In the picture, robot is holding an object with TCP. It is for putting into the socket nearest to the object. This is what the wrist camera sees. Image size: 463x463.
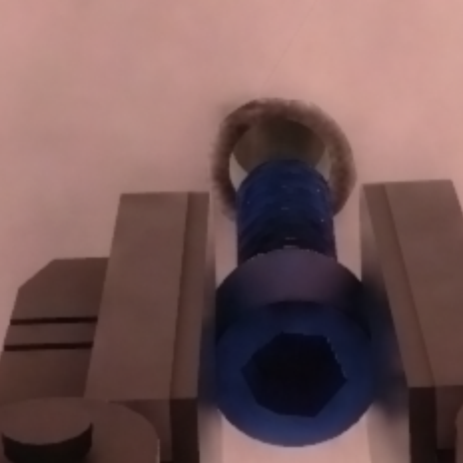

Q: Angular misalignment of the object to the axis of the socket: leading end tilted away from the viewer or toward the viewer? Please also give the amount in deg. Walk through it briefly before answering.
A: If it were straight, the object would be seen about 18° from end-on
It's seen about 27° from end-on
Its tail end leans 27 - 18 = 9° away from the viewer, so its leading end points toward the viewer
=> Toward, 9 degrees
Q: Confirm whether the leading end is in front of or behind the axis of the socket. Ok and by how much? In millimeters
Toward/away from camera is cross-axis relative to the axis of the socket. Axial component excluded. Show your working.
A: Leading end at [283, 199], socket at [280, 168]
Gap along the axis ≈ 2.6 mm
Pushed straight in, it lands at [282, 190]
Its miss has a component of 21.9 px away from the viewer
Scale that way ≈ 11.08 px/mm
Offset = 21.9 / 11.08 = 2.0 mm
=> Behind, 2.0 mm
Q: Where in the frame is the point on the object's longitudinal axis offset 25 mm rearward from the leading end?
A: [292, 354]
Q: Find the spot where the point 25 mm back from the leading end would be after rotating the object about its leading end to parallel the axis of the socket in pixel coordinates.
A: [289, 302]
